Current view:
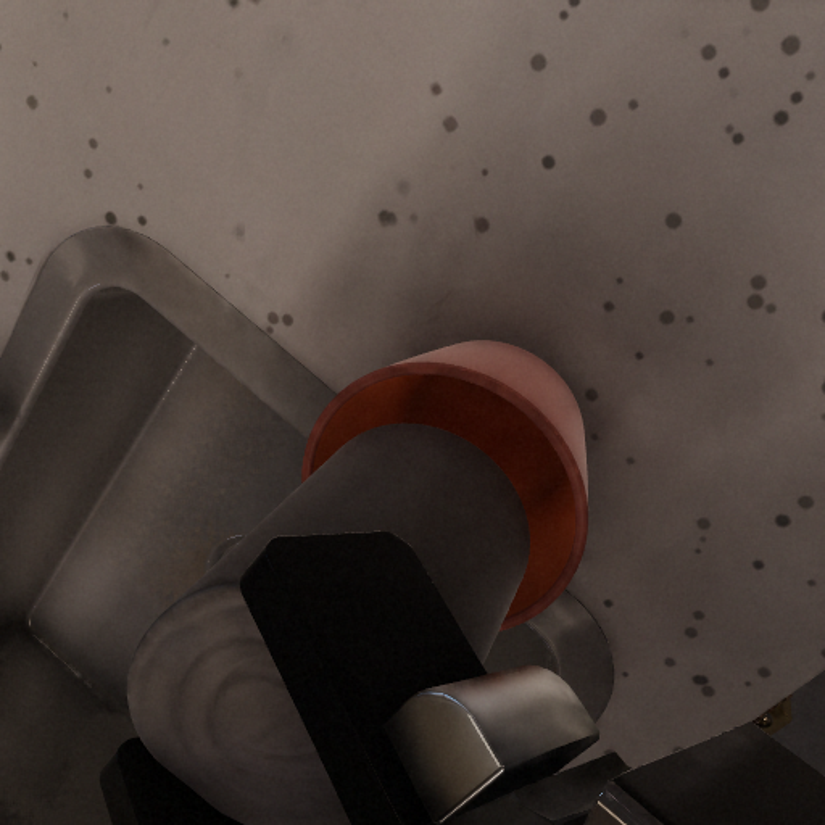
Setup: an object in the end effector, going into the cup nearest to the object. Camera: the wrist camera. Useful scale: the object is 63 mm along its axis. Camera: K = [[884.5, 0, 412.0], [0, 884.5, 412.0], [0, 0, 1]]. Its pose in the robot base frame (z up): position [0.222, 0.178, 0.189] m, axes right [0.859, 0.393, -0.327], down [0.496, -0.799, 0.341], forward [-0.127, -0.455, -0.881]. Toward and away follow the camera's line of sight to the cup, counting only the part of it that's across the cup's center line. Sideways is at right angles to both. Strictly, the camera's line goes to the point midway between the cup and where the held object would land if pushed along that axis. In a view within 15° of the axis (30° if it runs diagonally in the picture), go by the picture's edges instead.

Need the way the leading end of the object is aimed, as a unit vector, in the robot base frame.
[0.01, 0.00, -1.00]
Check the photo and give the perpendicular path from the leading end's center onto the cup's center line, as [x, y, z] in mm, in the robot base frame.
[0.7, 3.1, 0.0]
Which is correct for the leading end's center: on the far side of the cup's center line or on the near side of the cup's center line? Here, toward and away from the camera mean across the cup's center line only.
far side
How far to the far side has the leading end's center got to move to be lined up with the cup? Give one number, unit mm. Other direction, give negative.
-3.2
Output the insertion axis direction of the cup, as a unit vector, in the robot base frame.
[0.00, 0.00, -1.00]
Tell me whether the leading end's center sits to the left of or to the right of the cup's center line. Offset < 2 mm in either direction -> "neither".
neither
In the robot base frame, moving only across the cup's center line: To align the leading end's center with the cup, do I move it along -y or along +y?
+y
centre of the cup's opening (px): (436, 507)
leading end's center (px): (420, 526)
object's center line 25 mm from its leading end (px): (372, 594)
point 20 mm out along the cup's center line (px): (401, 557)
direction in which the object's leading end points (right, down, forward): [0.33, -0.34, 0.88]
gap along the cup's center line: 3.9 mm
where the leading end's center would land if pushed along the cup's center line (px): (427, 517)
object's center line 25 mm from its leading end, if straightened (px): (373, 594)
